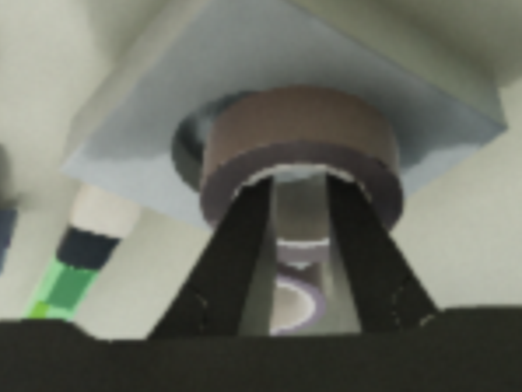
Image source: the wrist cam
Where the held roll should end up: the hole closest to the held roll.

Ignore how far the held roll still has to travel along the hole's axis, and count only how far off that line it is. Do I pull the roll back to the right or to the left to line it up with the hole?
left
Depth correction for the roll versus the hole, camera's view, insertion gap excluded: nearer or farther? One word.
farther
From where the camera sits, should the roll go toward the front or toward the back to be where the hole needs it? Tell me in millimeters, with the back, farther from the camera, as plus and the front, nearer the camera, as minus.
+3.5 mm
